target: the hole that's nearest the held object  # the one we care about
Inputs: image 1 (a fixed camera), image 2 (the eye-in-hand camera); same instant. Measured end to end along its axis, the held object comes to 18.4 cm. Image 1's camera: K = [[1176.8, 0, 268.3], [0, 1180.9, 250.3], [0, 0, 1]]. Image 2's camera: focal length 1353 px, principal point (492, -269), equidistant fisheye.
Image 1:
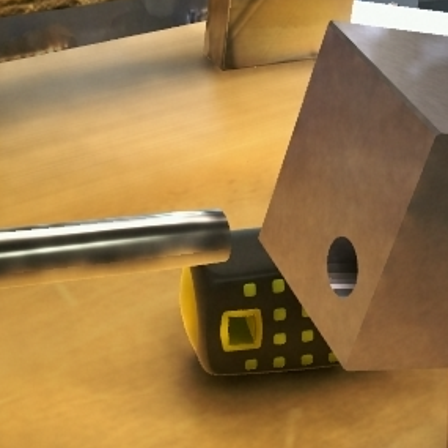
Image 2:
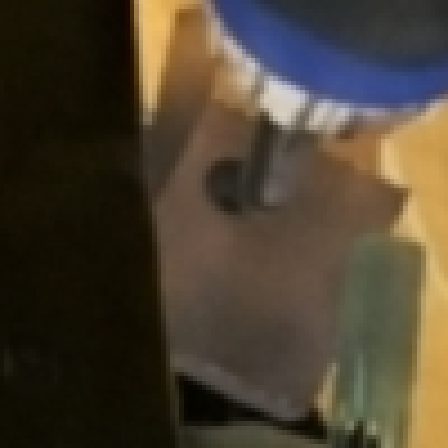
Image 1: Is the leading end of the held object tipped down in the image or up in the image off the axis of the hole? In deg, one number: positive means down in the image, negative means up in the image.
-6
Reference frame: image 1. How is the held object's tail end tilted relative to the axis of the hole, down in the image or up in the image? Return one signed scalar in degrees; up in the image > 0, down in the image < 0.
-6
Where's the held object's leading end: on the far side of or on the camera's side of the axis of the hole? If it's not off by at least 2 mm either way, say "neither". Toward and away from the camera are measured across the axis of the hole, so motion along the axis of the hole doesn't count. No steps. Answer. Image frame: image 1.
far side
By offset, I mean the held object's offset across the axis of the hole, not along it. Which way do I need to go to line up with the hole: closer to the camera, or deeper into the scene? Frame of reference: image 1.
Closer to the camera.
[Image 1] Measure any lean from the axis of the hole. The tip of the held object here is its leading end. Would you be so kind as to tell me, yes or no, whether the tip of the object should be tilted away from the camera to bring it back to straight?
Yes
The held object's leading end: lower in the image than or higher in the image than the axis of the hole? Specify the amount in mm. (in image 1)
4.2 mm higher
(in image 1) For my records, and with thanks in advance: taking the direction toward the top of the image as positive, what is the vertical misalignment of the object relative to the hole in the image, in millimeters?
+4.2 mm
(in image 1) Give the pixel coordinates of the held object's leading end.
(221, 235)
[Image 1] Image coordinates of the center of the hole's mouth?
(342, 266)
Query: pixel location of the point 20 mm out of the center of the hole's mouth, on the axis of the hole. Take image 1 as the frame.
(222, 264)
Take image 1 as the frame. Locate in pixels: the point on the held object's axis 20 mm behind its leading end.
(88, 247)
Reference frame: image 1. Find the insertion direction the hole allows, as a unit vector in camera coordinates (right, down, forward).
[0.89, 0.02, 0.46]
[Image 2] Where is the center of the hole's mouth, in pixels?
(232, 186)
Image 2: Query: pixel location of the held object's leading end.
(266, 186)
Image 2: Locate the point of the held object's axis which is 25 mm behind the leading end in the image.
(293, 128)
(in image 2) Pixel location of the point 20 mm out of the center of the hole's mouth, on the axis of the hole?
(240, 159)
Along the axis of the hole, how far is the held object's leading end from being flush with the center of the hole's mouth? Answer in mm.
18.7 mm
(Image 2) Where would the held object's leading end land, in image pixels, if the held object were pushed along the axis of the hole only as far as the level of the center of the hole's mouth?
(257, 209)
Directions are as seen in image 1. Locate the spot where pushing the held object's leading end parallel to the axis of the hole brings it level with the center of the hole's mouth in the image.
(331, 238)
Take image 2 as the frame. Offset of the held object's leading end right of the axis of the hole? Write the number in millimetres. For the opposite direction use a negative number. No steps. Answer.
4.1
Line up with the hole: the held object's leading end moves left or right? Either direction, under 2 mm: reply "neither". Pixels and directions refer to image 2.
left
